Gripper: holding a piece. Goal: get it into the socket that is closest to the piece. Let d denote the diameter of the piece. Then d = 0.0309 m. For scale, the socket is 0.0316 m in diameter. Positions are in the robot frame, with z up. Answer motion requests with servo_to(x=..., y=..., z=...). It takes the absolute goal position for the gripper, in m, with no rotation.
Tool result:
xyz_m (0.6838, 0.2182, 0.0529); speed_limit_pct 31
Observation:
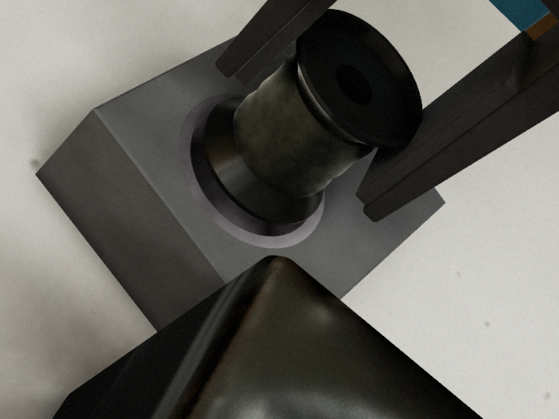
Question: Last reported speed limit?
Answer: 31%

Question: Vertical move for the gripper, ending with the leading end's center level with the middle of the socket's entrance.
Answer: servo_to(x=0.6838, y=0.2182, z=0.0500)
